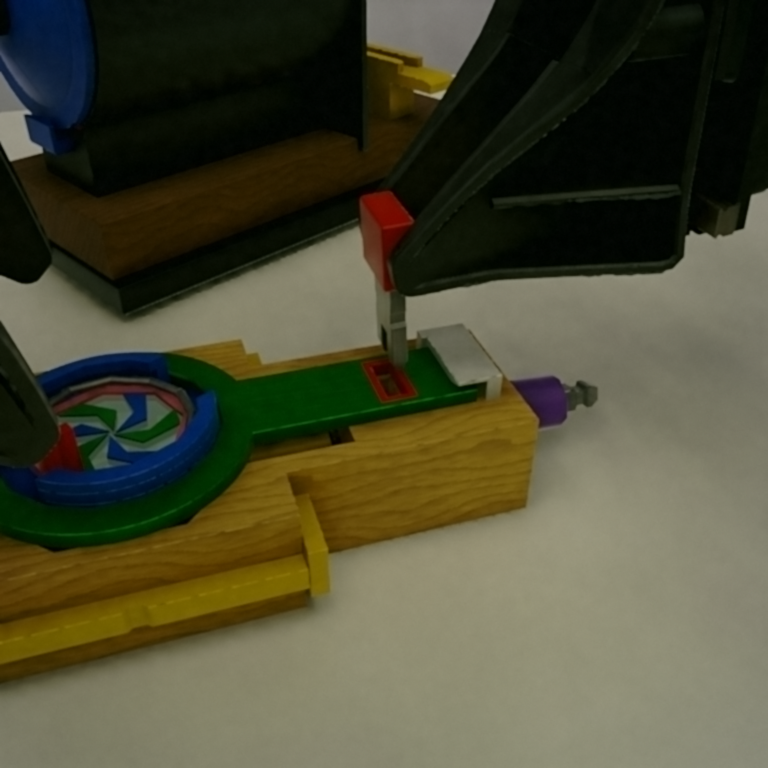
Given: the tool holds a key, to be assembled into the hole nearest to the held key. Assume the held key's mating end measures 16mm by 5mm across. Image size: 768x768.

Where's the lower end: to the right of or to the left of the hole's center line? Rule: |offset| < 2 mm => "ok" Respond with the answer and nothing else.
ok

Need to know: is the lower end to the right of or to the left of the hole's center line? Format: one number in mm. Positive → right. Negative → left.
1.2

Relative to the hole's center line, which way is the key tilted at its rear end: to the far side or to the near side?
Near side

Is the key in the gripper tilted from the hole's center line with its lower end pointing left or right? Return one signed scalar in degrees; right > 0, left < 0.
2.5

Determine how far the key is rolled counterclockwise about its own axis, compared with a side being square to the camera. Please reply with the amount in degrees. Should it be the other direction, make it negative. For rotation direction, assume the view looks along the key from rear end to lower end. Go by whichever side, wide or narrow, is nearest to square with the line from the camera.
16.8

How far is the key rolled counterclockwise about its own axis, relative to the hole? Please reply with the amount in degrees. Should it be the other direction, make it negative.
-0.4

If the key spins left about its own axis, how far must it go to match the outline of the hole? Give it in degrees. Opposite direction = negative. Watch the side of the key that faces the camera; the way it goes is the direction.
-0.4

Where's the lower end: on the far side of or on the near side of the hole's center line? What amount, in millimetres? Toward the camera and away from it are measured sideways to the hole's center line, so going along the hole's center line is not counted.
Far side, 2.7 mm

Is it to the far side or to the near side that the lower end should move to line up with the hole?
Near side

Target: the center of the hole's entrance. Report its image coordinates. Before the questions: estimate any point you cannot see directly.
[388, 378]

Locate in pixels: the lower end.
[392, 358]

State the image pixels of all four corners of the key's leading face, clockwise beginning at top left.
[380, 347], [390, 345], [405, 370], [394, 372]

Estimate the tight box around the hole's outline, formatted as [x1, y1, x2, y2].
[370, 362, 407, 396]

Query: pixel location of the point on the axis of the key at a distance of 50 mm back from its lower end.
[386, 214]

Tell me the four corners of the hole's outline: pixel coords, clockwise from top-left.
[370, 365], [389, 362], [407, 392], [387, 396]

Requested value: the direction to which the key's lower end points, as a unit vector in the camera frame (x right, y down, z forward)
[0.04, 0.79, 0.61]

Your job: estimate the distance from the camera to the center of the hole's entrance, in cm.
26.1 cm

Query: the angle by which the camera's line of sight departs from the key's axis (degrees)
53.8 deg

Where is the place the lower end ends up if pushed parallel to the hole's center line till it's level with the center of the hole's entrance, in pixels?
[392, 374]

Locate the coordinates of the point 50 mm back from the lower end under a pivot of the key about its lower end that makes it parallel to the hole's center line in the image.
[394, 211]

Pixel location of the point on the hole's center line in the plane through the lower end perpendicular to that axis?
[388, 363]
